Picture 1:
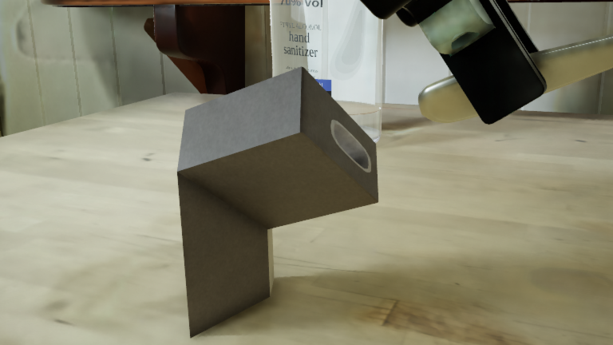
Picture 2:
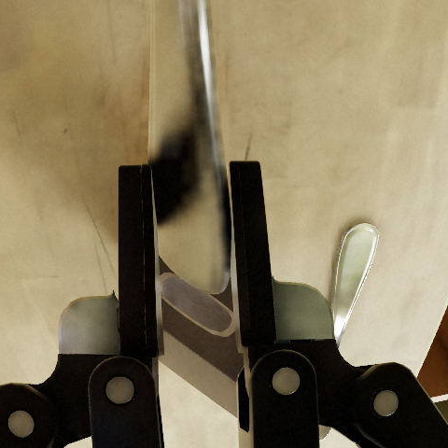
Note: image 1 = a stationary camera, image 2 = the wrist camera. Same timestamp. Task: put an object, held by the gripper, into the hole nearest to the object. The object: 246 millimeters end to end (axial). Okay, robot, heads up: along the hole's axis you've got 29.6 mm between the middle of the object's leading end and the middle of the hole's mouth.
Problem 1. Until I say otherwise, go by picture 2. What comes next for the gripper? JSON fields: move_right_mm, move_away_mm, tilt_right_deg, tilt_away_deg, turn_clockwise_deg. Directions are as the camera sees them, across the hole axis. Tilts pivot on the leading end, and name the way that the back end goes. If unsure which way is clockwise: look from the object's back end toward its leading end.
{"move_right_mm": 0.2, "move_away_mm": 5.8, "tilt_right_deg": -1, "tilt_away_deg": 0, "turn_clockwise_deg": 0}
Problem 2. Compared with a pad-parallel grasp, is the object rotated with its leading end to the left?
No
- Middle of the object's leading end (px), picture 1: (421, 109)
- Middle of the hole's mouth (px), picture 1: (351, 147)
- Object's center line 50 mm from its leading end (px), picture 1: (570, 64)
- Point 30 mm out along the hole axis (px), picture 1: (427, 124)
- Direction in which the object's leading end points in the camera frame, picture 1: [-0.85, 0.23, 0.48]
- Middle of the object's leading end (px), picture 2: (191, 278)
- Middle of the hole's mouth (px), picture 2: (195, 303)
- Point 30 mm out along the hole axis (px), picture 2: (190, 259)
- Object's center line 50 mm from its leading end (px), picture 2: (184, 153)
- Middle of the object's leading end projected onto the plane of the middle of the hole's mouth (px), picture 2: (196, 319)
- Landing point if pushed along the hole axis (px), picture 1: (347, 132)
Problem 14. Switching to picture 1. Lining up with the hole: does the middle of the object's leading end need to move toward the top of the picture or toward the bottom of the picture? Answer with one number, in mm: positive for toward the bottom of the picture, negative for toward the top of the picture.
6
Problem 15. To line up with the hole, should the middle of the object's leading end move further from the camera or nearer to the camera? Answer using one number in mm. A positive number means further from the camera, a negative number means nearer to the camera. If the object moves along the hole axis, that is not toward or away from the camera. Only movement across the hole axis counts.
1
